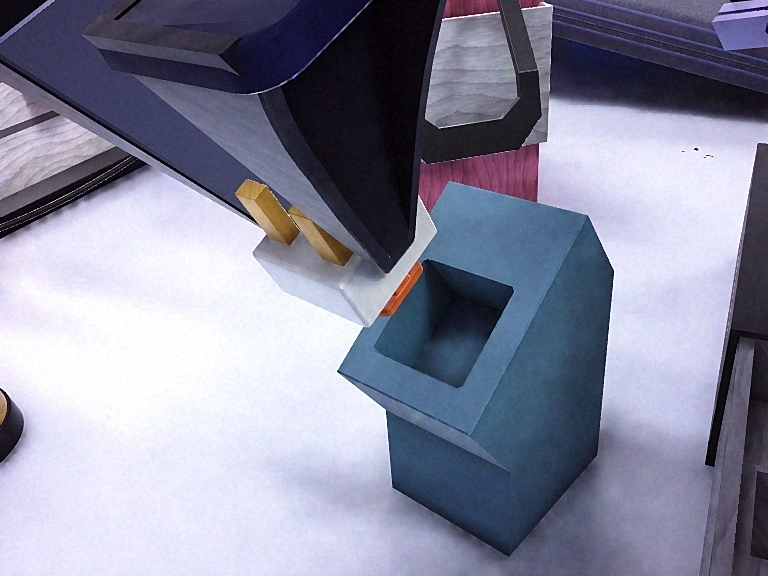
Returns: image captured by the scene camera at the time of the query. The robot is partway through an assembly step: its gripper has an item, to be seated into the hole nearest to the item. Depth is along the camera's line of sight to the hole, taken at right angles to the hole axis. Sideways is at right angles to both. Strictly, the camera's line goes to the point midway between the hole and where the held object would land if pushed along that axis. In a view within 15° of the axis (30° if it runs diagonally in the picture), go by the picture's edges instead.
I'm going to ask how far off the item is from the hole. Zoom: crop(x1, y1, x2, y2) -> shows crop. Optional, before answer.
crop(230, 100, 610, 480)
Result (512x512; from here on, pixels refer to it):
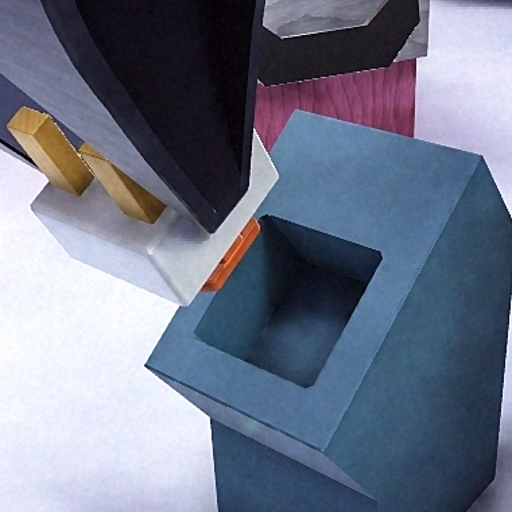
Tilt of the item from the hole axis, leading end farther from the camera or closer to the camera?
closer
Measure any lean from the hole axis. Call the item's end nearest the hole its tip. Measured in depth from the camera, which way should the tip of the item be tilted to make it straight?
Away from the camera
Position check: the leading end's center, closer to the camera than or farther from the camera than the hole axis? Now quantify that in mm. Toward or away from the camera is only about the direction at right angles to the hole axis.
farther, 4.1 mm
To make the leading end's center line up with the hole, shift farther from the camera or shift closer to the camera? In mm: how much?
closer, 4.1 mm
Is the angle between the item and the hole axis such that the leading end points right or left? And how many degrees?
left, 6.8°
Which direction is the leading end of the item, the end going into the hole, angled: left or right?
left
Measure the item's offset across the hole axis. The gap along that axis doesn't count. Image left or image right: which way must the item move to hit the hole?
Image right
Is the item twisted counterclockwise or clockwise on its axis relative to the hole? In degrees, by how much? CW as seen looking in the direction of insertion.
clockwise, 0.4°
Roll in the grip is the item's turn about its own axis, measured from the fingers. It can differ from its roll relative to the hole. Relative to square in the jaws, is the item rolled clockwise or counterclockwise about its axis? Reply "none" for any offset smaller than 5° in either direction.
none
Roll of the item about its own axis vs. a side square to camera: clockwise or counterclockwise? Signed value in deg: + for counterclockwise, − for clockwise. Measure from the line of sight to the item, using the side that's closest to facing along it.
26.5
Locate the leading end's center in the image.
(190, 242)
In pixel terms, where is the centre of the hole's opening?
(285, 296)
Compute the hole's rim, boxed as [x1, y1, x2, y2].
[190, 212, 385, 390]
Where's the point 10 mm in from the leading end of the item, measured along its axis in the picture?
(165, 205)
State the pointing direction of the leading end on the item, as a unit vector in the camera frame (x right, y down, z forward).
[0.38, 0.56, 0.74]
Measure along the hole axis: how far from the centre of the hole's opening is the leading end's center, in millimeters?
22.9 mm
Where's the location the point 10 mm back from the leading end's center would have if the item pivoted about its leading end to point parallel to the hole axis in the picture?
(160, 211)
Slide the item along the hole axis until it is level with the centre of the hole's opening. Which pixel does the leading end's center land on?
(249, 303)
